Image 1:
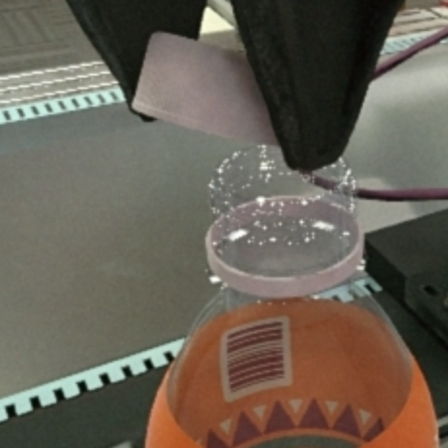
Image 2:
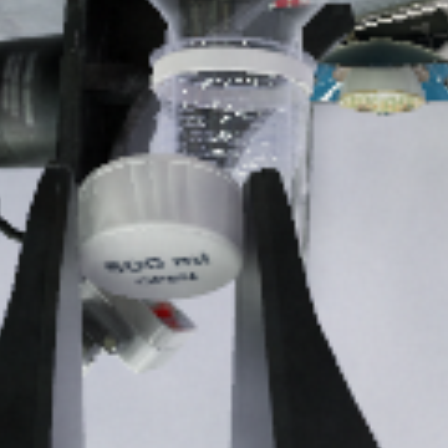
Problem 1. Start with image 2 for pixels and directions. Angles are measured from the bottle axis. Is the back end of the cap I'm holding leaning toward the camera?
Yes.
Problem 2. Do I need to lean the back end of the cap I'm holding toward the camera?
No.
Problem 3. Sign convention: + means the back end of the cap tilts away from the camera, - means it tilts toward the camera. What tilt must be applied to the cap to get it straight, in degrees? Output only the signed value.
+26
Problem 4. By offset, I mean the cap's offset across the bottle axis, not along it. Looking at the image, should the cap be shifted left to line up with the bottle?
No
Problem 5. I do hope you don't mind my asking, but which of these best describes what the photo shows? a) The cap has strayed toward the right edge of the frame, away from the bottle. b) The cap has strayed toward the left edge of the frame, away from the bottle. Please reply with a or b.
b
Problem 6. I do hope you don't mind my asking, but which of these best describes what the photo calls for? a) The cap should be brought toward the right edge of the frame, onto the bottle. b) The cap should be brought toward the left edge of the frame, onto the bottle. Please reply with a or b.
a
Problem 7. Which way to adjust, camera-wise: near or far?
Near.
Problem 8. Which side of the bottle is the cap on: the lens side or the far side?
the far side
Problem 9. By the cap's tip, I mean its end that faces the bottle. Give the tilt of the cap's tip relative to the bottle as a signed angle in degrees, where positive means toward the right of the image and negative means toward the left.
-3°
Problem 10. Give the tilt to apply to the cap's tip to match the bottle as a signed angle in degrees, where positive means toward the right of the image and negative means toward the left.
+3°
